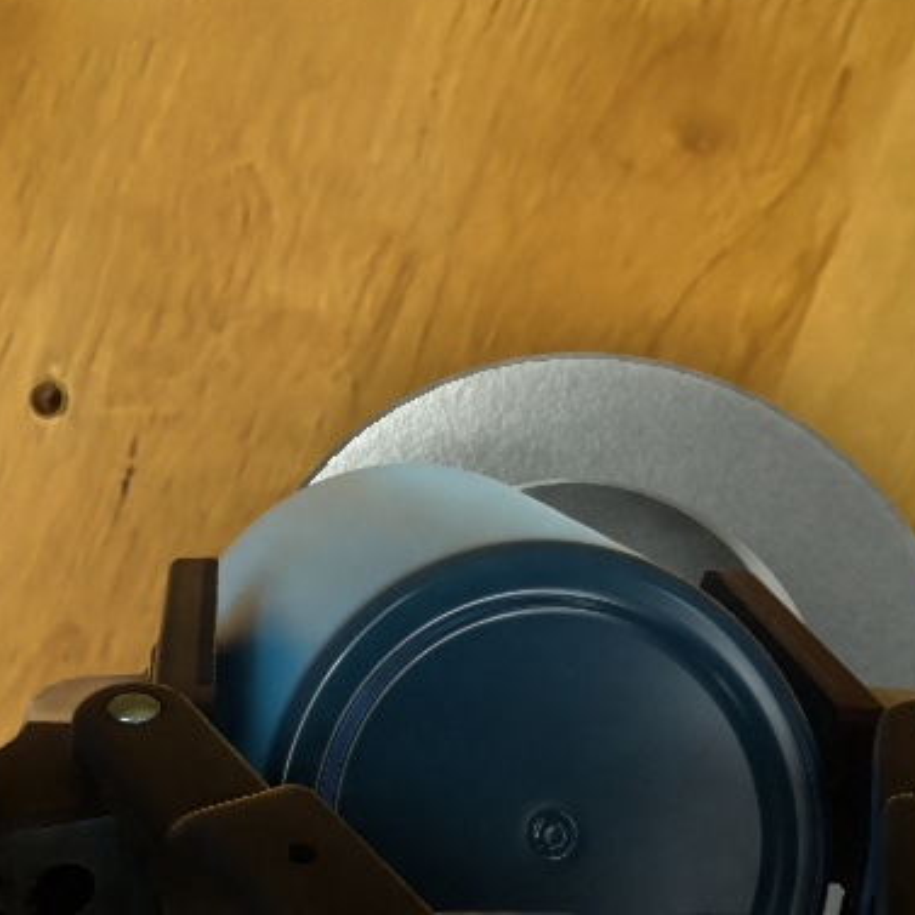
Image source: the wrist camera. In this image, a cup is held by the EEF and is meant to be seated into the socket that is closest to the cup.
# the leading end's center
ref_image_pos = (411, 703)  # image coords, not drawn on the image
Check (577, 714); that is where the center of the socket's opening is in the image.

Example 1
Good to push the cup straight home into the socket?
No. Tilt the cup's tail end 17° left, pivoting on its leading end. Shift the cup 26.1 mm right and 3.3 mm toward the bottom of the picture. Then slide it straight in.
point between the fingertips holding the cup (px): (449, 607)
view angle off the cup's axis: 12°
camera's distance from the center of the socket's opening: 21.7 cm
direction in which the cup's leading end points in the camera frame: [-0.06, 0.11, 0.99]
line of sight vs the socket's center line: 9°
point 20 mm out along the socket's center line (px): (577, 736)
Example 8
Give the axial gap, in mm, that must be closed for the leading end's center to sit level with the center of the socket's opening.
Can't tell exactly from nearly end-on: about 5 to 28 mm. A side view would settle it.
